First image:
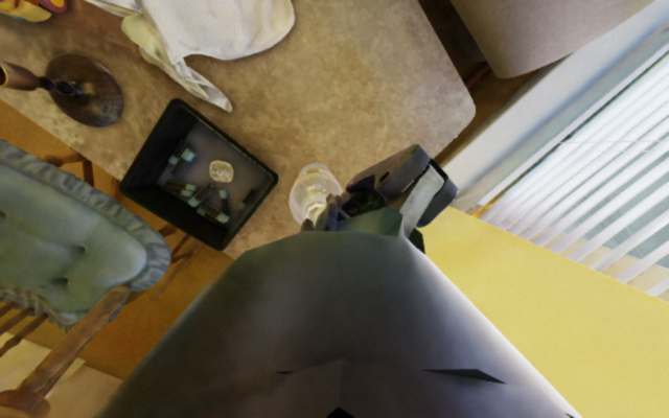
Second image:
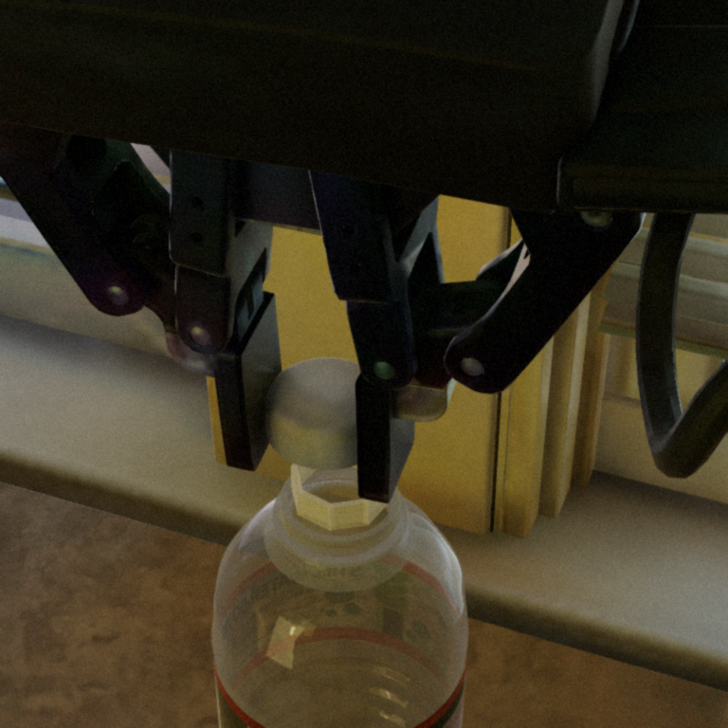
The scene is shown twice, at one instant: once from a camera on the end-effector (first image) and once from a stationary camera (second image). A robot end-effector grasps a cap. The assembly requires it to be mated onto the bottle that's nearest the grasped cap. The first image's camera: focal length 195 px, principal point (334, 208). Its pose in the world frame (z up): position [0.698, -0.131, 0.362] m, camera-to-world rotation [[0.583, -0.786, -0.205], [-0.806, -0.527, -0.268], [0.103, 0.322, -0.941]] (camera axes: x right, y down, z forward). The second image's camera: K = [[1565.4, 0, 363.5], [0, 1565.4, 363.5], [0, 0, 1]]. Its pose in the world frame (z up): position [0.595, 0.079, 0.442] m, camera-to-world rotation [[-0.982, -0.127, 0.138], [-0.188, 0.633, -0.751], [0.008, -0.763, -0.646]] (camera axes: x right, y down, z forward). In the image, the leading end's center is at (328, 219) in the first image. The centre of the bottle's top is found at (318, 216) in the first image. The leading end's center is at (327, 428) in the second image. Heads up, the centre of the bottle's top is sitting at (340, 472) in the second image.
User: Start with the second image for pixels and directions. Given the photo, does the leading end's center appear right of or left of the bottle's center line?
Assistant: Left
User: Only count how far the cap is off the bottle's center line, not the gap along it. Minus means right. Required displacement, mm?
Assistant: -3 mm
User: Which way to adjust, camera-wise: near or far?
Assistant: Near.
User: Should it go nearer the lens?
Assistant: Yes
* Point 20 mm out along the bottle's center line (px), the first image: (319, 225)
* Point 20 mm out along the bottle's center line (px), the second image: (339, 406)
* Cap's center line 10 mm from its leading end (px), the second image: (327, 395)
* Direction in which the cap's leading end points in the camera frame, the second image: [-0.01, 0.77, 0.64]
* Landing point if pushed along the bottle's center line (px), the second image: (327, 446)
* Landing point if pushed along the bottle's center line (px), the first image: (328, 217)
